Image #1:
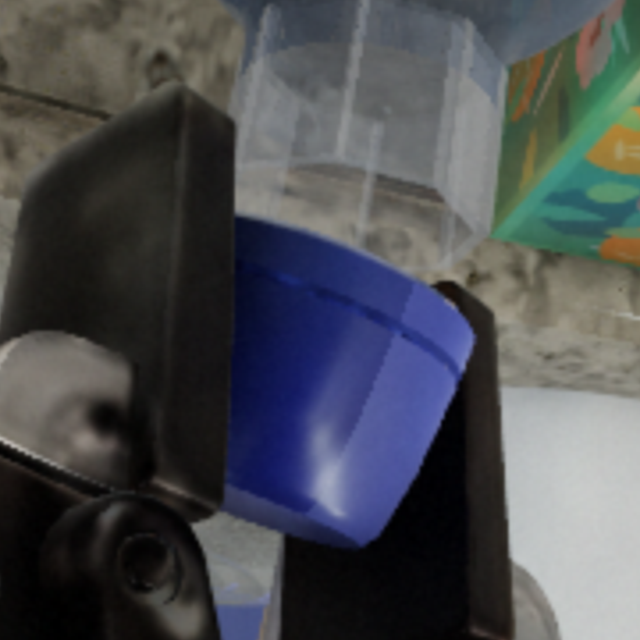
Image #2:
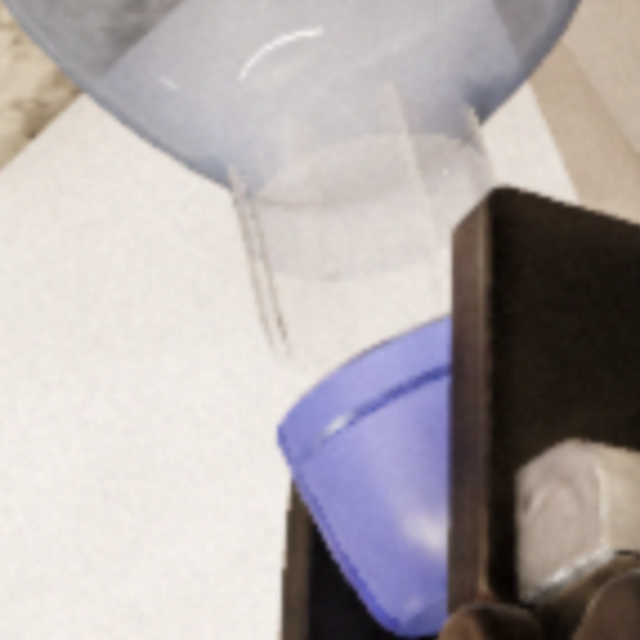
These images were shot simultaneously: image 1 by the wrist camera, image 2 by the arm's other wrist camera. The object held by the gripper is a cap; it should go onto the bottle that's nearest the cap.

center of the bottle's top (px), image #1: x=347, y=220
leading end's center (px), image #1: x=310, y=279
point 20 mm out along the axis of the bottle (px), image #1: x=309, y=427
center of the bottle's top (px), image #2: x=396, y=313
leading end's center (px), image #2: x=434, y=370
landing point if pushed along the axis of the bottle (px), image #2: x=418, y=317
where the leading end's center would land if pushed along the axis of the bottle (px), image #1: x=320, y=222

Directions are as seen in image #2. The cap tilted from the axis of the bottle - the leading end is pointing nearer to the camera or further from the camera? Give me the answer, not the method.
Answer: nearer

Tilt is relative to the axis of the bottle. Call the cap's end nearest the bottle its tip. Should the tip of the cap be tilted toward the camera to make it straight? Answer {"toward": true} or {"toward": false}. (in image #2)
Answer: {"toward": false}

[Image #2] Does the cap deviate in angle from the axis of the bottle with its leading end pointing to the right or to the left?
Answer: left

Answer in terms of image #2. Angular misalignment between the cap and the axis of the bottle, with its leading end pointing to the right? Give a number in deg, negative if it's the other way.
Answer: -8

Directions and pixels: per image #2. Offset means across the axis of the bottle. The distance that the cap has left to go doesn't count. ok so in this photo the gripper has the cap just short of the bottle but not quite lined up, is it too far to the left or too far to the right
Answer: too far to the right

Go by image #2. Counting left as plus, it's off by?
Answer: -1.9 mm

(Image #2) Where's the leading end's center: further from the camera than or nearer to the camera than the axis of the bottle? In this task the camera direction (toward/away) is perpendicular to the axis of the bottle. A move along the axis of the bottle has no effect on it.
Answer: further

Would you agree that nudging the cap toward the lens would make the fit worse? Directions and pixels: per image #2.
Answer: No
